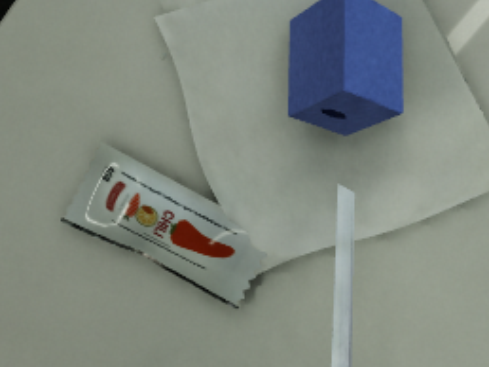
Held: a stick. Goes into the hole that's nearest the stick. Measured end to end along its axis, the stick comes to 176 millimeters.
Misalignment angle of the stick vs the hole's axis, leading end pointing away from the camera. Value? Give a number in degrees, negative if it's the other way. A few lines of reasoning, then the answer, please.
If it were straight, the stick would be seen about 74° from end-on
It's seen about 53° from end-on
Its tail end leans 74 - 53 = 21° toward the camera, so its leading end points away from the camera
Final answer: 21
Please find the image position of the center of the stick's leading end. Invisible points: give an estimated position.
(346, 188)
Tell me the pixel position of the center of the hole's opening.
(333, 113)
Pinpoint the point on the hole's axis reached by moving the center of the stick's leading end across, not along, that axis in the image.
(333, 188)
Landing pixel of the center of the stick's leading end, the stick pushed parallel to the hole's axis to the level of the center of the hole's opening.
(346, 113)
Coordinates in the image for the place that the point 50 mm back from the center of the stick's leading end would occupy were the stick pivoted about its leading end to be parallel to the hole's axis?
(345, 316)
